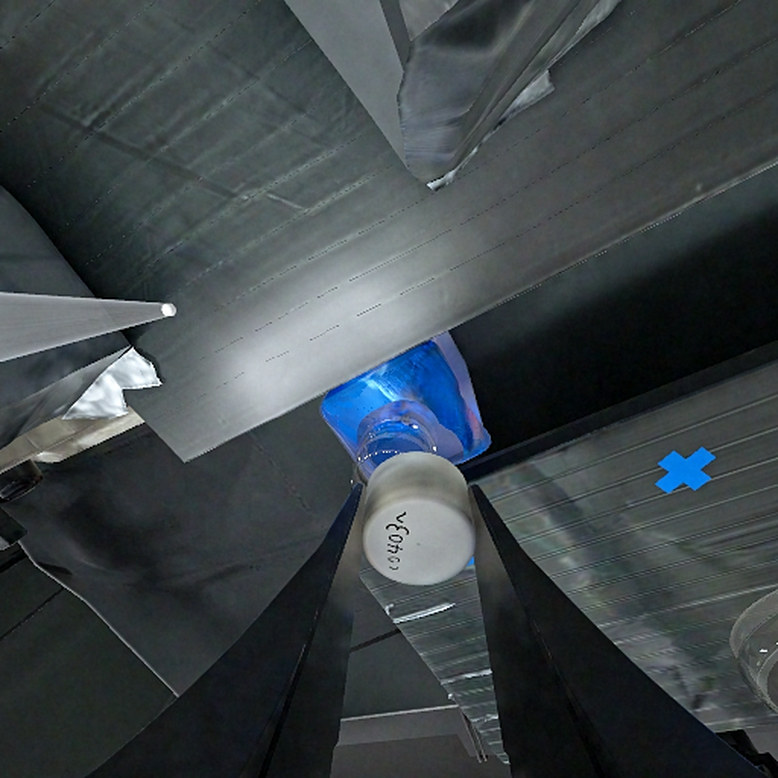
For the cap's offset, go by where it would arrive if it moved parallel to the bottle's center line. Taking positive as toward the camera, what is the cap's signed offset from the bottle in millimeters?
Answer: +1.5 mm
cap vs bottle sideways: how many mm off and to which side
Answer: 11.7 mm, right
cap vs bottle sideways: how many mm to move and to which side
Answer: 11.7 mm, left
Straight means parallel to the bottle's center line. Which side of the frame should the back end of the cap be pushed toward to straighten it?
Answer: Left
